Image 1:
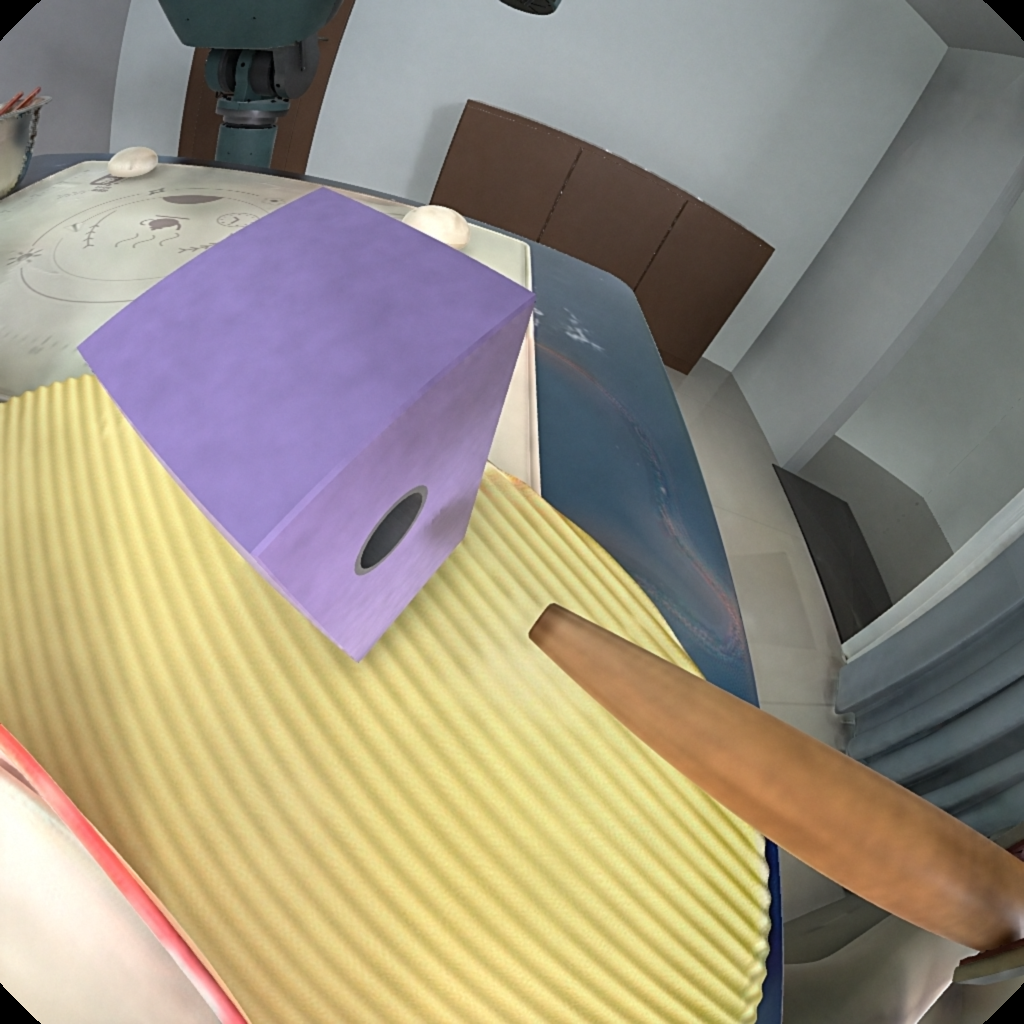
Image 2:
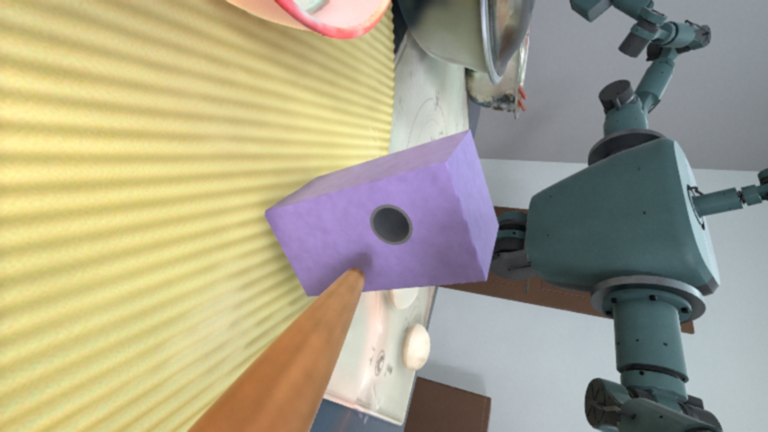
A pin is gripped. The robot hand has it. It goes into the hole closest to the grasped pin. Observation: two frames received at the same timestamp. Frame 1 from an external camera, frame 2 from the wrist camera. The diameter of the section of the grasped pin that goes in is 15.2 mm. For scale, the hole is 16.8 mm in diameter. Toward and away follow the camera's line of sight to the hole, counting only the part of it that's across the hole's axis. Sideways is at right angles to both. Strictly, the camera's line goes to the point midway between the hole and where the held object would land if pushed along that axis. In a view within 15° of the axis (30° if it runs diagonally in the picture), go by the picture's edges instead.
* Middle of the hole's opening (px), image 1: (392, 531)
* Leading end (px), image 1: (539, 618)
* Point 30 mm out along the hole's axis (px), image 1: (528, 636)
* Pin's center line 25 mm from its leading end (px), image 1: (648, 695)
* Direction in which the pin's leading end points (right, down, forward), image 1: [-0.80, -0.56, 0.22]
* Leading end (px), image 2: (356, 276)
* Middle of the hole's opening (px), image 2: (390, 225)
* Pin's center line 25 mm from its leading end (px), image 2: (328, 319)
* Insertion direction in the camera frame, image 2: [0.38, -0.44, 0.82]
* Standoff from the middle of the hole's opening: 0.0301 m
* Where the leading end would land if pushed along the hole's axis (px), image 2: (385, 237)
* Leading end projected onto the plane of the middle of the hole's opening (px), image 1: (410, 521)

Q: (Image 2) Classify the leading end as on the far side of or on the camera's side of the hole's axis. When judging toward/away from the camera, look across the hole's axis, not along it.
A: Far side

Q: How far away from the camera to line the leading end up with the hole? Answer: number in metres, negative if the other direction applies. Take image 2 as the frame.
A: -0.0068

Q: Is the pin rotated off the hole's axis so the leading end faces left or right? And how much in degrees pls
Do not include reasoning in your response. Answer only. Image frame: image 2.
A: 3° left

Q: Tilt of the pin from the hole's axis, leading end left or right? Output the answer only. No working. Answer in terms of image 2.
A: Left

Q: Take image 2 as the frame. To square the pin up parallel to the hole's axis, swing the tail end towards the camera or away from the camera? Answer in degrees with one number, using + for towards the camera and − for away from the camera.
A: -7

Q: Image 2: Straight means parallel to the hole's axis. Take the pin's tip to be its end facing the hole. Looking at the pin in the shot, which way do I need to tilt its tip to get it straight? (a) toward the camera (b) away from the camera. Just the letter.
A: a

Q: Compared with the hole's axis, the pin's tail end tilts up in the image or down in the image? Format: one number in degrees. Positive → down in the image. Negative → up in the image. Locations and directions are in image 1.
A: 0

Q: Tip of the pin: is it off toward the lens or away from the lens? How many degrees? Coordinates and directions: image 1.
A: Away from the lens, 8°

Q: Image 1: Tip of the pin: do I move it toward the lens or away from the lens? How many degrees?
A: Toward the lens, 8°
